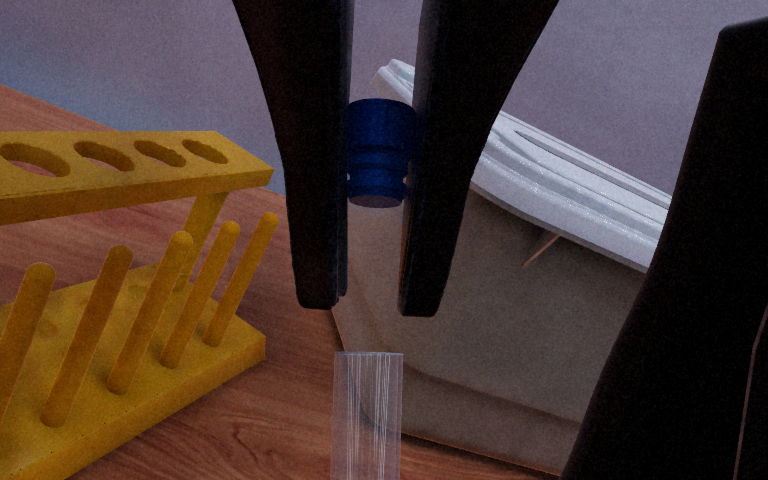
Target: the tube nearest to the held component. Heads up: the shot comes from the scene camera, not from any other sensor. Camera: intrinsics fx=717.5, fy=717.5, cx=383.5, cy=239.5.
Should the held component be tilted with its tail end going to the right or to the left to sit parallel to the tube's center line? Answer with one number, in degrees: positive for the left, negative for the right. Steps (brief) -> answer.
Leading end at (375, 201)
10 mm back along its center line: (378, 147)
If it were straight, that would be at (376, 147)
The difference has a component of 1.5 px to the right
At about 5.61 px/mm, that's 1.5 / 5.61 = 0.3 mm
Its tail end leans asin(0.3 / 10) = 2° that way, so its leading end points to the left
Final answer: +2

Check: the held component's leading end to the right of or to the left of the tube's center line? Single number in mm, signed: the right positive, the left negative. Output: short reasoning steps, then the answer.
Leading end at (375, 201), tube at (368, 353)
Gap along the axis ≈ 26.1 mm
Pushed straight in, it lands at (370, 352)
Its miss has a component of 1.5 px to the right
Scale that way ≈ 5.82 px/mm
Offset = 1.5 / 5.82 = 0.3 mm
Final answer: +0.3
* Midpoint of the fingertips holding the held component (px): (367, 282)
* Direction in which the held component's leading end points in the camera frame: [-0.05, 0.98, -0.19]
